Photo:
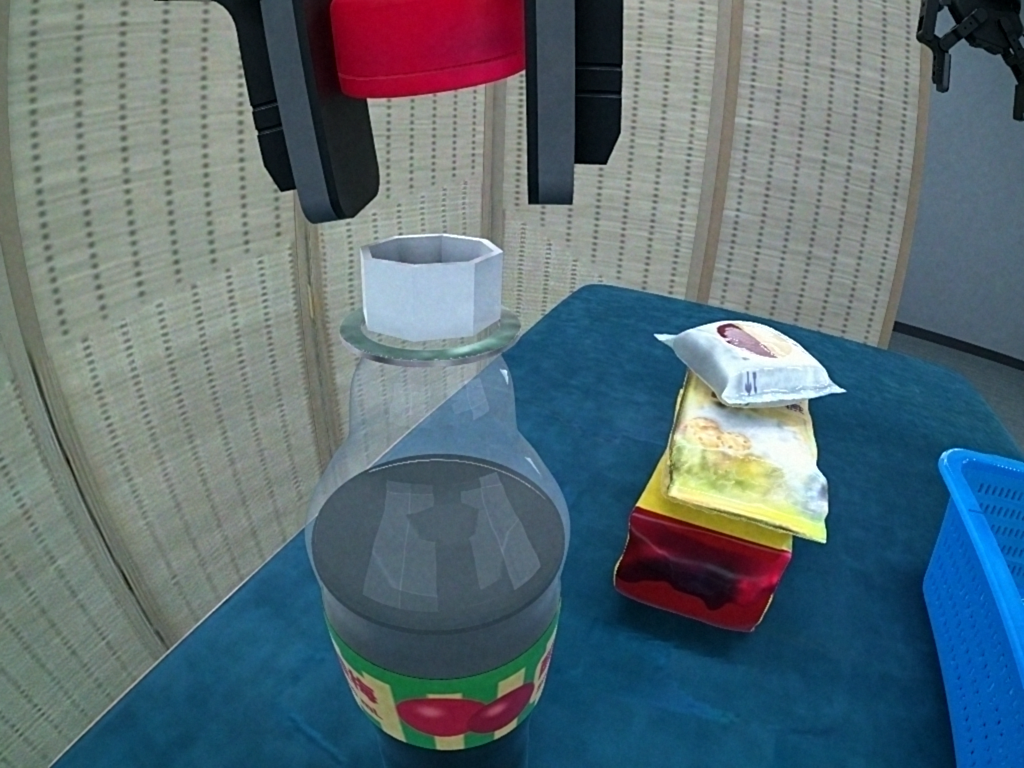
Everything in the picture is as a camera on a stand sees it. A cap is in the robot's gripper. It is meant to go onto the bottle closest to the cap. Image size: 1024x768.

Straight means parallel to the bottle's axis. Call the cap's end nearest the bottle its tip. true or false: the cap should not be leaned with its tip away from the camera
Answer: true

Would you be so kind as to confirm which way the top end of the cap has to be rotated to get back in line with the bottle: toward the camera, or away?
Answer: Away

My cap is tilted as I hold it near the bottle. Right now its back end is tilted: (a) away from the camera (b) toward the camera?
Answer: b

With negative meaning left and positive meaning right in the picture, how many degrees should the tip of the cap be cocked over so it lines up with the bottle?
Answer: -9°

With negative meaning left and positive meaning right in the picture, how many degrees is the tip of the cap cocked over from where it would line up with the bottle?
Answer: 9°
